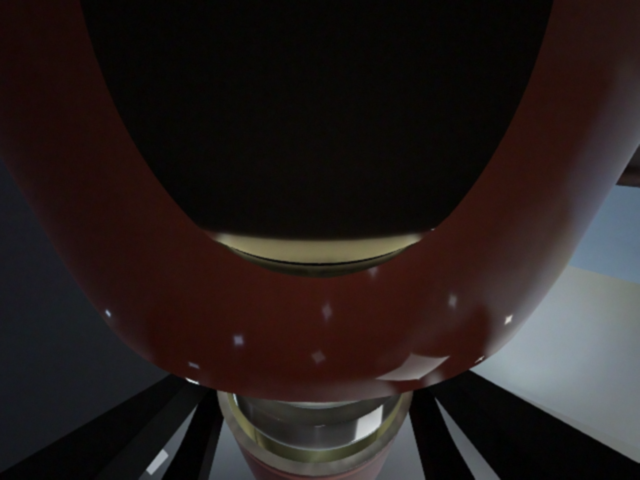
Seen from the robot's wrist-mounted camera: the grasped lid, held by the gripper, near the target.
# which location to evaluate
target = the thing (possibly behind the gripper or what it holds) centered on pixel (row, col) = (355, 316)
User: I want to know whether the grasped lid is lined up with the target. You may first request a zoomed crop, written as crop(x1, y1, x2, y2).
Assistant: crop(150, 190, 440, 480)
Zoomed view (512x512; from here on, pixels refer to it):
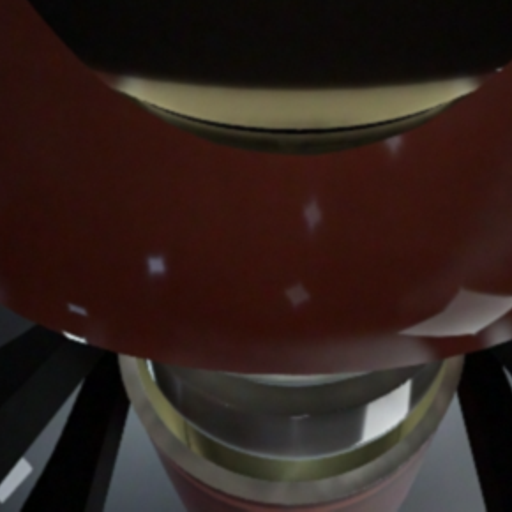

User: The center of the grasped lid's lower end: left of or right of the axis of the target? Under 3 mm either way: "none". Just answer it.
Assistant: none

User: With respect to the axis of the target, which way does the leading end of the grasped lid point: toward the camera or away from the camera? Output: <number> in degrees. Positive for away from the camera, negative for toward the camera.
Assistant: -4

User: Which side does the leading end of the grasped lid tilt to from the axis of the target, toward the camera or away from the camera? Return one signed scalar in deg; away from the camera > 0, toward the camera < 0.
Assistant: -4

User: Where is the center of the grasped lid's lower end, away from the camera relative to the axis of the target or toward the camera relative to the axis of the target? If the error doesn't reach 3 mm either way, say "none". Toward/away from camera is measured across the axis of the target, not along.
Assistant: Away

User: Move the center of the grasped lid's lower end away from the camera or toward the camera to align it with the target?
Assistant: Toward

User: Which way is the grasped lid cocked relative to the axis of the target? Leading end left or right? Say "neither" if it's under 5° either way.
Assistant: neither

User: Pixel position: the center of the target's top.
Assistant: (294, 291)

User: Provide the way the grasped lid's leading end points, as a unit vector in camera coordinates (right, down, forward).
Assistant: [0.01, -0.81, -0.59]

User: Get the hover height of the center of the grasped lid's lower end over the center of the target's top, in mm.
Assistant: 8.5 mm

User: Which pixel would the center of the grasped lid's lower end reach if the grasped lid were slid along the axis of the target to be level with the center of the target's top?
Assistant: (293, 261)

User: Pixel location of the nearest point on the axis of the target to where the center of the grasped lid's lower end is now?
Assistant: (294, 322)
